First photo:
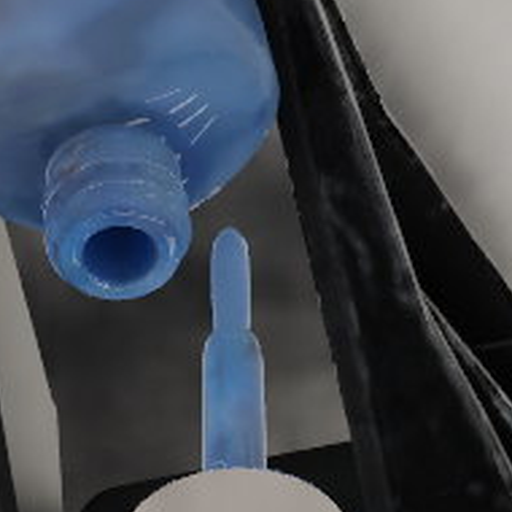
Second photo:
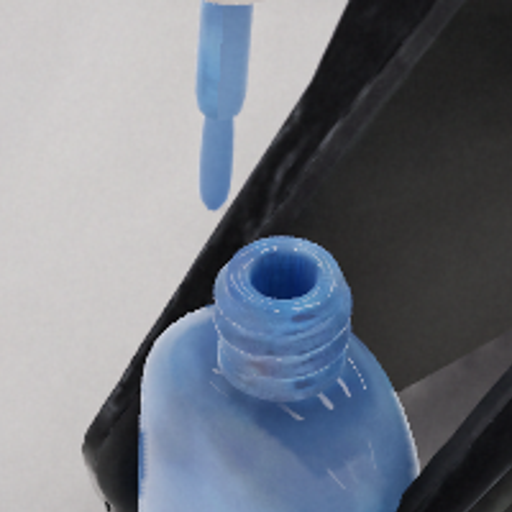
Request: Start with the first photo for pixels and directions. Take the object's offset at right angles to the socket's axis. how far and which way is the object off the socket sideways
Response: 9.5 mm right
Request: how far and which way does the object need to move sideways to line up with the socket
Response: 9.5 mm left
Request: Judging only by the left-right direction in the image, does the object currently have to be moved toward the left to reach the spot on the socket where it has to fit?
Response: Yes
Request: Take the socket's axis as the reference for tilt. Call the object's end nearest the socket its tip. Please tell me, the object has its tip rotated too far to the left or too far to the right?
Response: Too far to the right.
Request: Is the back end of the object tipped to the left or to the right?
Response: left
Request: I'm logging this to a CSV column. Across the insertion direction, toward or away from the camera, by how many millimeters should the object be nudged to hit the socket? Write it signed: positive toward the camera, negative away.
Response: -2.4
